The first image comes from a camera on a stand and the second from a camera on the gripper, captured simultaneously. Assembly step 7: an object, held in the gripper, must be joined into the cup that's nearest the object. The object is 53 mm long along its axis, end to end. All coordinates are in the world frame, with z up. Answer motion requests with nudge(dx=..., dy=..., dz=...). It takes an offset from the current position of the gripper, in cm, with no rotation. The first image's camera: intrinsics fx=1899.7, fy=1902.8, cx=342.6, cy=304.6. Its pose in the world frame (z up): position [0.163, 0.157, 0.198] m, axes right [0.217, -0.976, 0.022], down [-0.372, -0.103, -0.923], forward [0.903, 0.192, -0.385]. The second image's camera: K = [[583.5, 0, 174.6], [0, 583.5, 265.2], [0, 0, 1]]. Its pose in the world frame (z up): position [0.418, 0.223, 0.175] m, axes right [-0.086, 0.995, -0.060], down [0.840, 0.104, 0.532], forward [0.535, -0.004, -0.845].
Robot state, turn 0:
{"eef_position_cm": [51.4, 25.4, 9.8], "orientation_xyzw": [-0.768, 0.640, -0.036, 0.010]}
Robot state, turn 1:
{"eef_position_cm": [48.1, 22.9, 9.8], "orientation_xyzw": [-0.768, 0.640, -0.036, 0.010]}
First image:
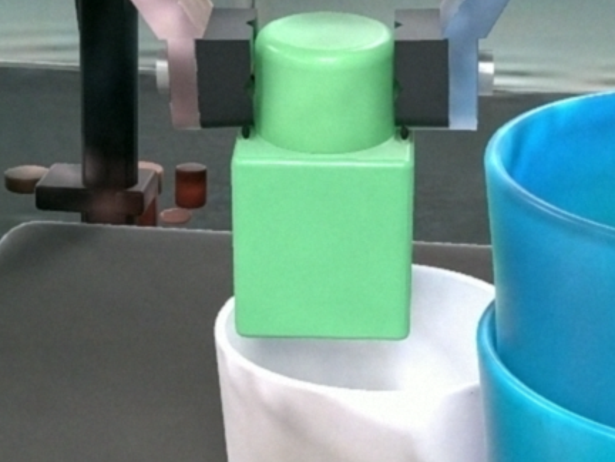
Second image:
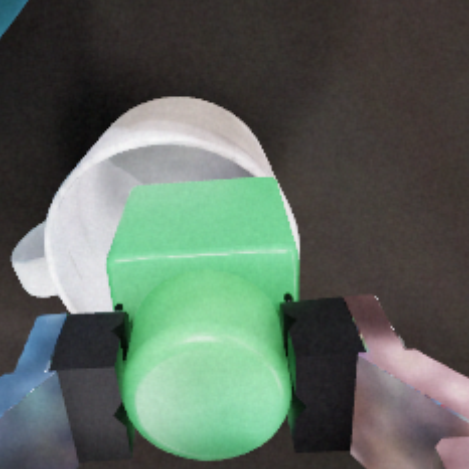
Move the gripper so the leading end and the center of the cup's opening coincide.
nudge(dx=1.0, dy=-0.8, dz=-0.8)

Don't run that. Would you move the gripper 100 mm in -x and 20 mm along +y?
nudge(dx=-10.0, dy=2.0, dz=0.0)

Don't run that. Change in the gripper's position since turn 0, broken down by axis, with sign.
[-3.3, -2.5, 0.0]
